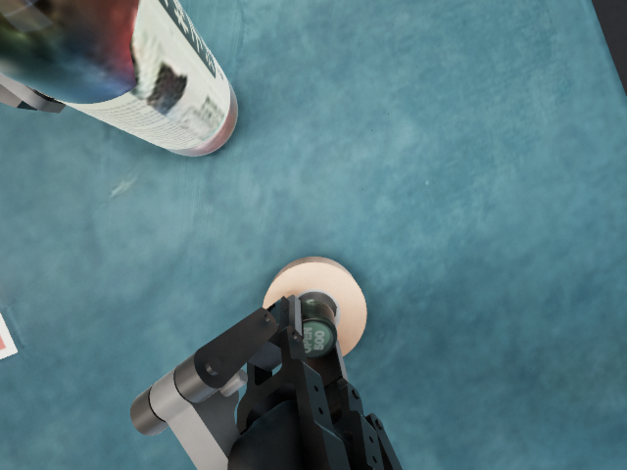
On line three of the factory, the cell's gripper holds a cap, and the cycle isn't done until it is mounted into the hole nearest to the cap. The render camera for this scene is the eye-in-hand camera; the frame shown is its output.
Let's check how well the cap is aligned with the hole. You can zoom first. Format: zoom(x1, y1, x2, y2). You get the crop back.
zoom(260, 250, 360, 350)
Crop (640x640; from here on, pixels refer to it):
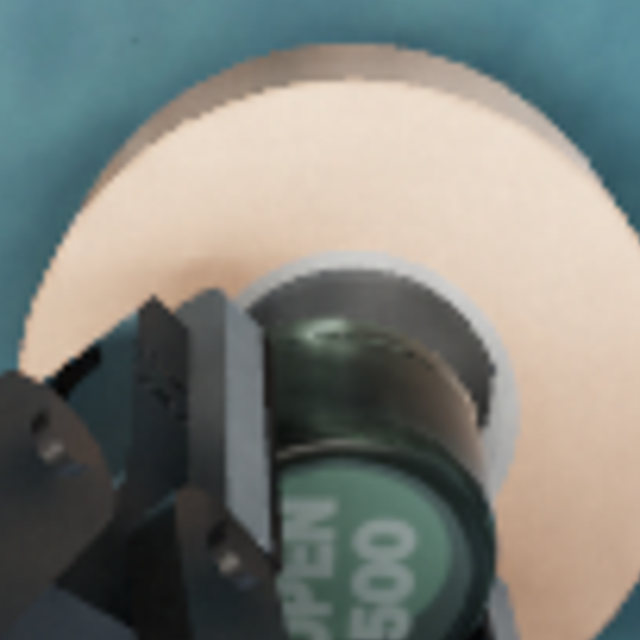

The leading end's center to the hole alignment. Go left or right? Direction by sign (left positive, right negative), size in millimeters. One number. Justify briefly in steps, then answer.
Leading end at (325, 450), hole at (352, 415)
Gap along the axis ≈ 16.0 mm
Pushed straight in, it lands at (325, 398)
Its miss has a component of 26.5 px left
Scale that way ≈ 9.63 px/mm
Offset = 26.5 / 9.63 = 2.8 mm
=> -2.8

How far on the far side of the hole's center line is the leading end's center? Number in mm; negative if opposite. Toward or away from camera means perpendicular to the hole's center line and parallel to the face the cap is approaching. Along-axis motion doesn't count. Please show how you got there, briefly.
Leading end at (325, 450), hole at (352, 415)
Gap along the axis ≈ 16.0 mm
Pushed straight in, it lands at (325, 398)
Its miss has a component of 17.6 px to the near side
Scale that way ≈ 9.45 px/mm
Offset = 17.6 / 9.45 = 1.9 mm
=> -1.9

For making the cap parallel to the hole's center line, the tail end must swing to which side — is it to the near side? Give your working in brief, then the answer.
Leading end at (325, 450)
10 mm back along its center line: (330, 514)
If it were straight, that would be at (325, 486)
The difference has a component of 29.1 px to the far side
At about 10.74 px/mm, that's 29.1 / 10.74 = 2.7 mm
Its tail end leans asin(2.7 / 10) = 16° that way, so its leading end points to the near side
=> Yes
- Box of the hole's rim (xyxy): [201, 266, 502, 562]
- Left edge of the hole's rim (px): (201, 419)
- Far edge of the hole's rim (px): (355, 562)
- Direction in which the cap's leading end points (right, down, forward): [-0.06, -0.33, 0.94]
